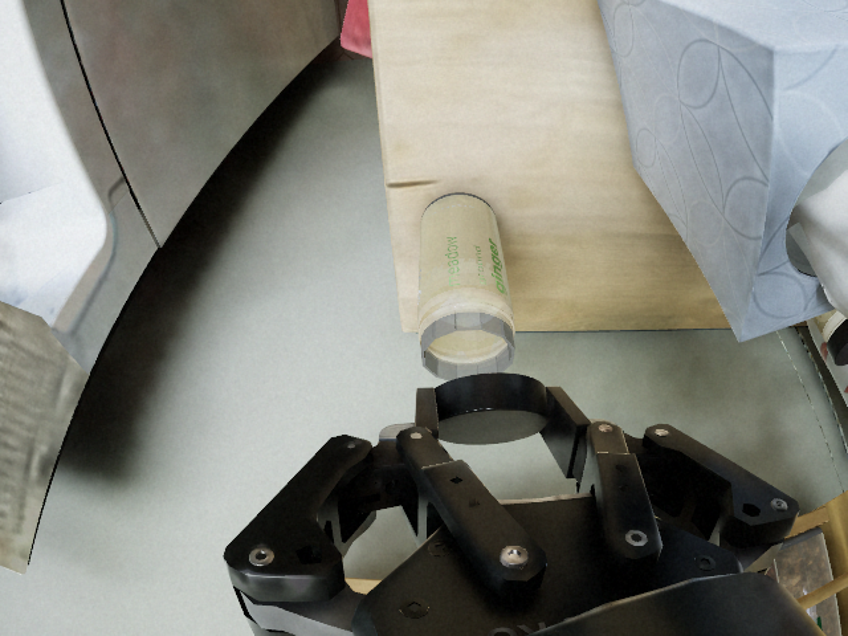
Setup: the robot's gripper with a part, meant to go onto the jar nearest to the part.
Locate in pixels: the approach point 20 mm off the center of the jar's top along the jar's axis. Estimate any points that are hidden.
(470, 396)
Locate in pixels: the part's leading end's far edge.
(487, 416)
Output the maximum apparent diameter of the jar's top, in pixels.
94
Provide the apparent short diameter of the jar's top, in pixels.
54
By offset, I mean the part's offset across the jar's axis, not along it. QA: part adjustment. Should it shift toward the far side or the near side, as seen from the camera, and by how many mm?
Far side, 2 mm
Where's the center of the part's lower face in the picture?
(487, 397)
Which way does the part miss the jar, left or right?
right
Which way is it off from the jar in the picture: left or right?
Right
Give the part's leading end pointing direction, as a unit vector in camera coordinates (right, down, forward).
[0.00, -0.85, 0.53]
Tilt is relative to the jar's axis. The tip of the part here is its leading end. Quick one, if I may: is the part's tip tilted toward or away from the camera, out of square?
Toward
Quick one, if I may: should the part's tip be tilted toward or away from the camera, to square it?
Away
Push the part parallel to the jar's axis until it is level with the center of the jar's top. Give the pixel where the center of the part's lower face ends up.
(483, 353)
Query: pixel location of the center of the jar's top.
(468, 357)
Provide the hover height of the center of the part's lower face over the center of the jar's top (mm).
22
